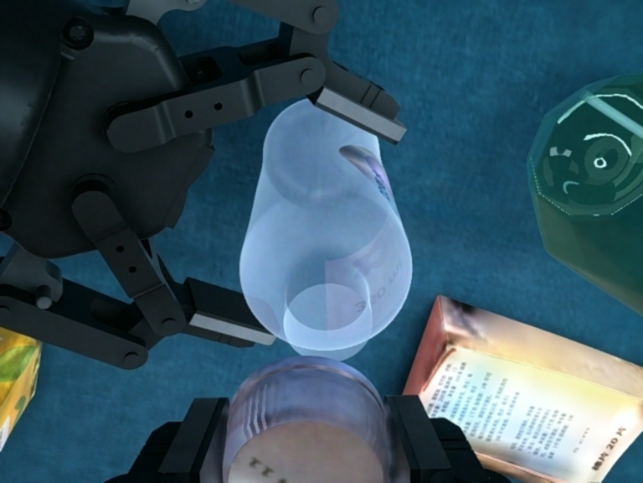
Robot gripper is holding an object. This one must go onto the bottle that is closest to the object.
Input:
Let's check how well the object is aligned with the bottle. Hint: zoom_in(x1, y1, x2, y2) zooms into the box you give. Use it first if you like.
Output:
zoom_in(110, 163, 430, 483)
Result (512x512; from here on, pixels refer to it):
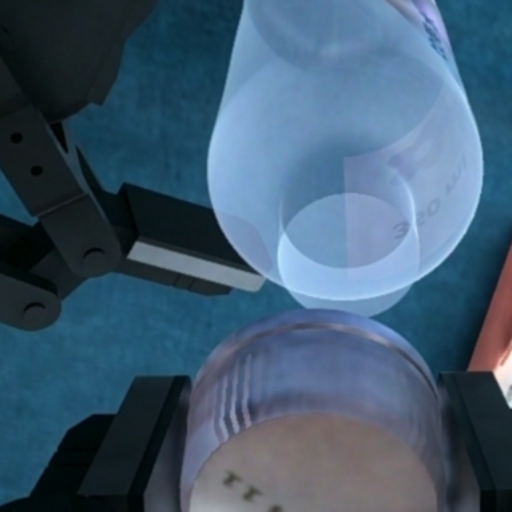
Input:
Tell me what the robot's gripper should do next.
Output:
Swing the object's tail end 4° toward the viewer, pivoting on its leading end. Shift the object 6 mm to the right and 5 mm away from the viewer. Then slide it straight on.
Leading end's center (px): [314, 411]
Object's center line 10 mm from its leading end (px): [314, 465]
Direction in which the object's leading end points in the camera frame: [-0.02, -0.43, 0.90]
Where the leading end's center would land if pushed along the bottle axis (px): [312, 233]
